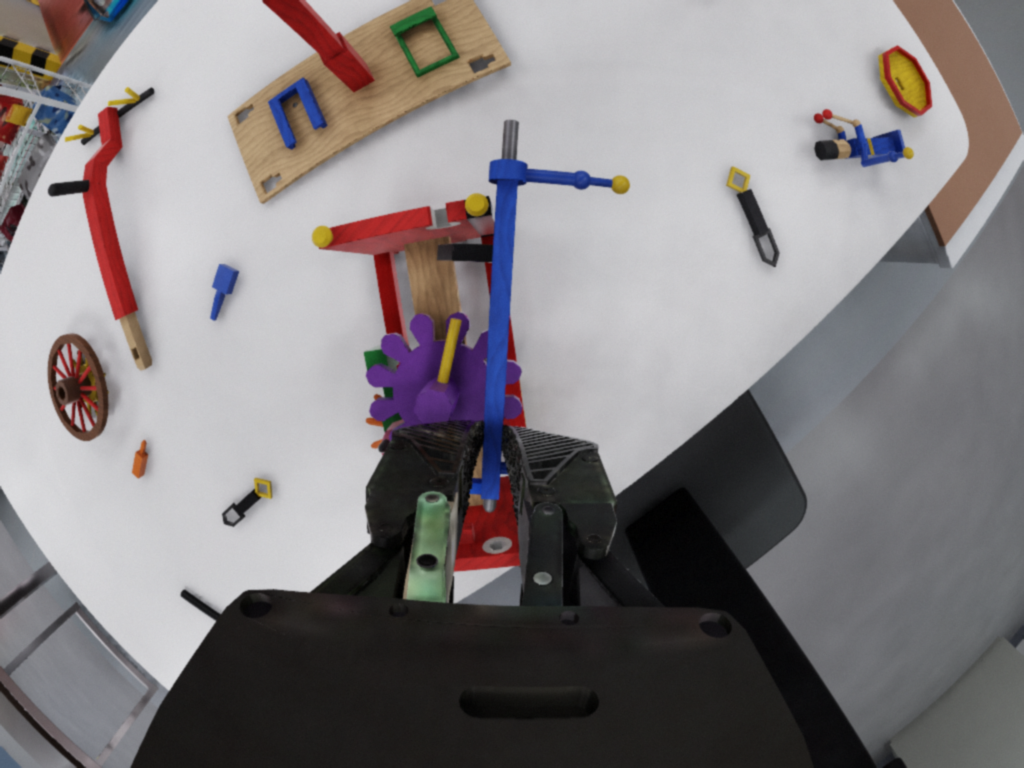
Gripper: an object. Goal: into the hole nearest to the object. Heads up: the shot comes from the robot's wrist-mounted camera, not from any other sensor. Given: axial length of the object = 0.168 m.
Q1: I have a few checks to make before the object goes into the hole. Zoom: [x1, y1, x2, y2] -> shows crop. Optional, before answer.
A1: [420, 460, 570, 610]
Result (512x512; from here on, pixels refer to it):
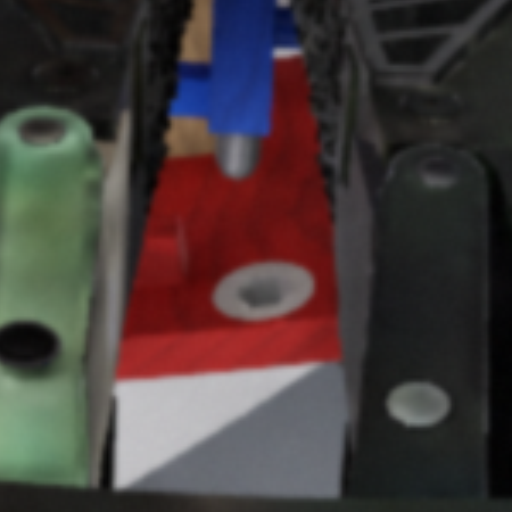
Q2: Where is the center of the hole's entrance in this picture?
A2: (263,291)
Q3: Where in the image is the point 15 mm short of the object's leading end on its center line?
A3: (241,74)
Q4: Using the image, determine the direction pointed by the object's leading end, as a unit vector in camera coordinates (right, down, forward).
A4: [-0.06, 0.97, 0.25]
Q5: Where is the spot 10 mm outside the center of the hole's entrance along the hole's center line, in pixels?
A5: (253,235)
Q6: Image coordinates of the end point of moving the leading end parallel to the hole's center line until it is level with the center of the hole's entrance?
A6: (266,325)
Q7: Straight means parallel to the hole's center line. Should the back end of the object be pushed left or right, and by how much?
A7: Left, 11°
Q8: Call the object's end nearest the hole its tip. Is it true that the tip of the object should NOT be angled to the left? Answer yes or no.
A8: yes
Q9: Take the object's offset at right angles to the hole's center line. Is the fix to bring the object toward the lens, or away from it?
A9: Away from the lens, 8.6 mm.
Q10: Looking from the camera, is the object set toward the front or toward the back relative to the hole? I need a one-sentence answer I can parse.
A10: It is set toward the front.
